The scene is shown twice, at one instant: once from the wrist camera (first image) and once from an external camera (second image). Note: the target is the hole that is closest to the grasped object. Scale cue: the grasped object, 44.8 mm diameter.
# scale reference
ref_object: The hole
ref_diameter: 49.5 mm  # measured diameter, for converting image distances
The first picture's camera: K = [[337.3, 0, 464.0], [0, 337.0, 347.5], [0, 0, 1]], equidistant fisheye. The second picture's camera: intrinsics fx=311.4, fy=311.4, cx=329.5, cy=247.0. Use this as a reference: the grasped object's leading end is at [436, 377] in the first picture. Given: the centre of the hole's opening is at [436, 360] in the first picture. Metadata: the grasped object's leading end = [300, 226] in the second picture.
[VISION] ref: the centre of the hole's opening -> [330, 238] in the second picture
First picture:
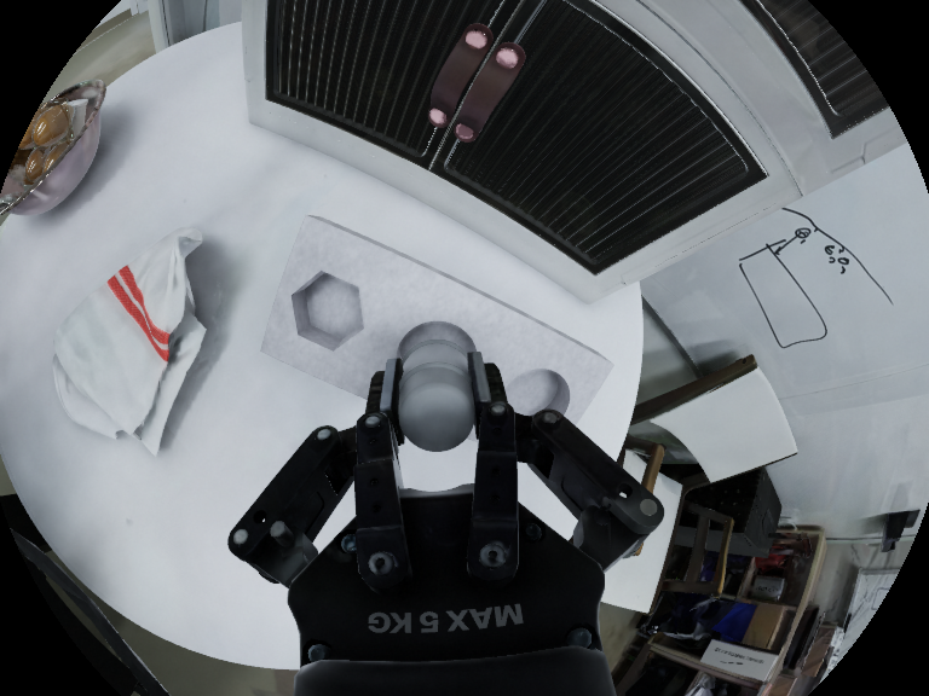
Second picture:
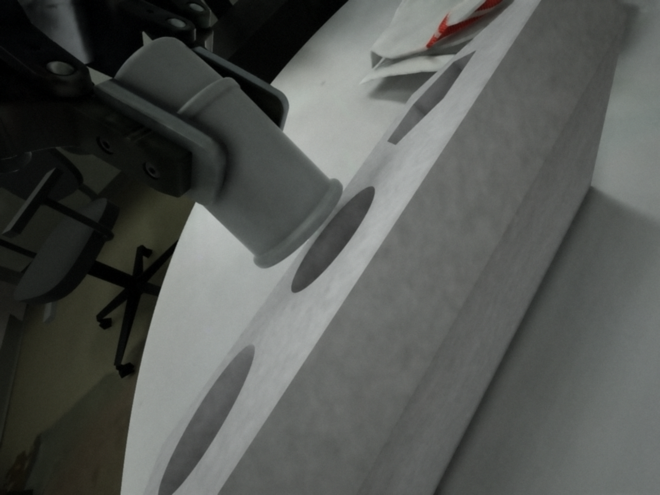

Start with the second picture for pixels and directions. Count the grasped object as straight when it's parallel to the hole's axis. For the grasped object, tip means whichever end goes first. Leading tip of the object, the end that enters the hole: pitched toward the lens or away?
Away
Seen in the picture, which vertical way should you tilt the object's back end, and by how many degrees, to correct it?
Down, 8°
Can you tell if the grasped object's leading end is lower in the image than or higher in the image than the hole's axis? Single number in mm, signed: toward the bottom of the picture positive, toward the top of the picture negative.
3.2
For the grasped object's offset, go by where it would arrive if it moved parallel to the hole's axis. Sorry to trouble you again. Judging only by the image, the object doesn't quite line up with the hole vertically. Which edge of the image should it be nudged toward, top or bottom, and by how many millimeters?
Top, 3.2 mm
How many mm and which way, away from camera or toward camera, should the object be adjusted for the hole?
4.8 mm toward the camera.
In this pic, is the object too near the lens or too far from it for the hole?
Too far
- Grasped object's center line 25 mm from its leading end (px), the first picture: [437, 387]
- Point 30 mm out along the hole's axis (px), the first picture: [438, 381]
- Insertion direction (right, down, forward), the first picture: [-0.10, -0.33, 0.94]
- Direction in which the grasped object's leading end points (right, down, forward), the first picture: [-0.09, -0.13, 0.99]
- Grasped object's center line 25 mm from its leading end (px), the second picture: [252, 178]
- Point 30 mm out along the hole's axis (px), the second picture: [265, 188]
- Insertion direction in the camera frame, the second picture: [0.78, 0.59, 0.22]
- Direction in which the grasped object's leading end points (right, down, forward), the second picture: [0.66, 0.66, 0.36]
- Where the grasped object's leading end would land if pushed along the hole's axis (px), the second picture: [323, 243]
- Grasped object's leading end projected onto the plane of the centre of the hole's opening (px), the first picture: [436, 369]
